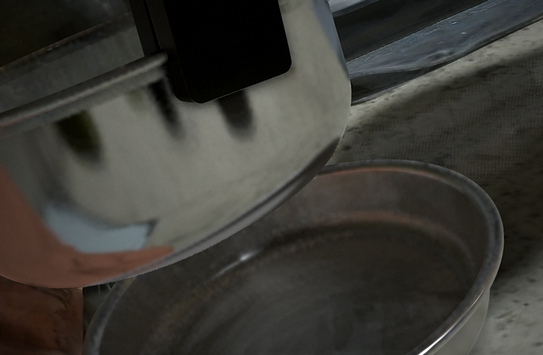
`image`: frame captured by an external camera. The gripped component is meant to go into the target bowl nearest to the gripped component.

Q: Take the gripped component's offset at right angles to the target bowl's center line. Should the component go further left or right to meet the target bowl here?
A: right
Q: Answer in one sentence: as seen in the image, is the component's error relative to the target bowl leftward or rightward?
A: Its error is leftward.
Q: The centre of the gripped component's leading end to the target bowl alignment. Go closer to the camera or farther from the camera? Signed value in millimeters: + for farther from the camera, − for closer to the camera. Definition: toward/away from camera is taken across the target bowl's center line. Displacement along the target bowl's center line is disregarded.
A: +12.4
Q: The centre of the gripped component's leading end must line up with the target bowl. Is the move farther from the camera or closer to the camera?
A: farther
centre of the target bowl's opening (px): [281, 262]
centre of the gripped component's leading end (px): [180, 186]
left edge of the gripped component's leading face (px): [18, 257]
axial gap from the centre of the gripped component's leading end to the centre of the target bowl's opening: 40.8 mm
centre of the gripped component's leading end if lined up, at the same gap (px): [233, 147]
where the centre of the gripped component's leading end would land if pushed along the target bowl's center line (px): [235, 305]
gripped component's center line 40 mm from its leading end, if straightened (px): [115, 46]
